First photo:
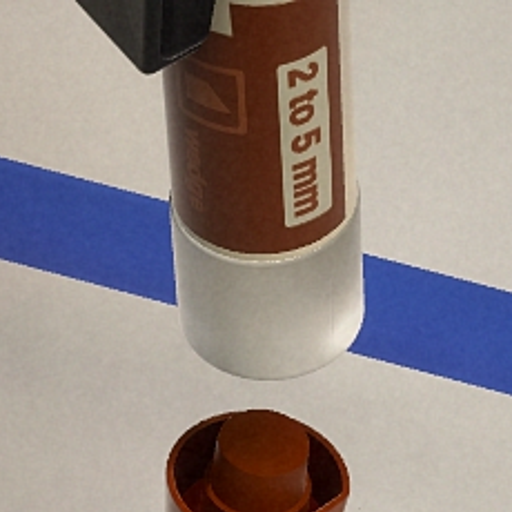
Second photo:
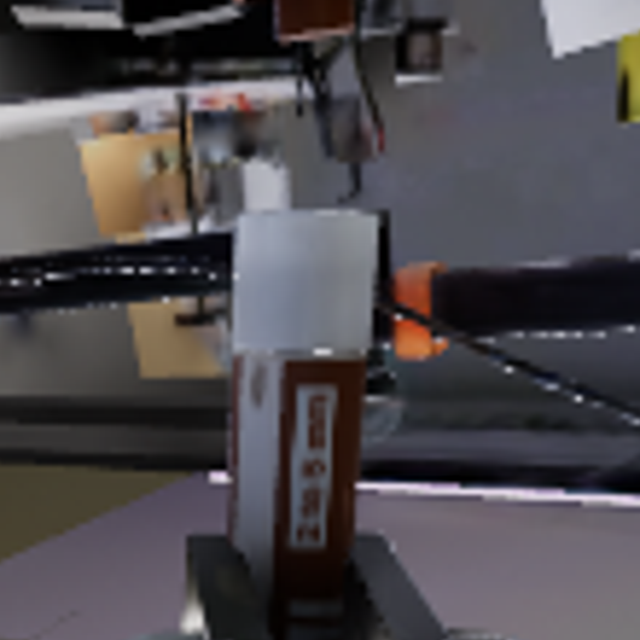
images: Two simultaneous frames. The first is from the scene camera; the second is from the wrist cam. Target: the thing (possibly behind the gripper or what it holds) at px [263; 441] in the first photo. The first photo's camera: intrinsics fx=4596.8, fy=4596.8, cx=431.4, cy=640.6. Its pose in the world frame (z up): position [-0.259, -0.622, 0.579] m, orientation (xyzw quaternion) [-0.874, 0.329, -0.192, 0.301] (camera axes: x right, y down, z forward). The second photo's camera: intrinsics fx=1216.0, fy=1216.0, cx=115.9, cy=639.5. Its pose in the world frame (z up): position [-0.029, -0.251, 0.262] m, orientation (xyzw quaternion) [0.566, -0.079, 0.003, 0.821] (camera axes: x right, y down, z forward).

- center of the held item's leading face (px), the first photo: (271, 313)
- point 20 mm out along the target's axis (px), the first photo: (286, 299)
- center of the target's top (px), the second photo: (315, 35)
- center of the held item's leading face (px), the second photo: (307, 213)
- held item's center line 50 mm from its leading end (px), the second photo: (286, 596)
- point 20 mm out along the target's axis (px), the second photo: (328, 210)
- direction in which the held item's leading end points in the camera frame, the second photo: [0.01, -0.95, -0.30]
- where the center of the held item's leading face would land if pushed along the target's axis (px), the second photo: (294, 38)
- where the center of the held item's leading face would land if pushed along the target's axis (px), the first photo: (248, 456)
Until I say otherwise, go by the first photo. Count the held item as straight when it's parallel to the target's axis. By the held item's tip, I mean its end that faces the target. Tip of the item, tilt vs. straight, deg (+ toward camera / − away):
-4°
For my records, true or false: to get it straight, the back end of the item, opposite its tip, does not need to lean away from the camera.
False
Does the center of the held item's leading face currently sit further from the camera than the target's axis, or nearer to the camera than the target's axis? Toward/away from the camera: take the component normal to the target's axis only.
nearer
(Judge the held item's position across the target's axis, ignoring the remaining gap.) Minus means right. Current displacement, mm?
1.2 mm
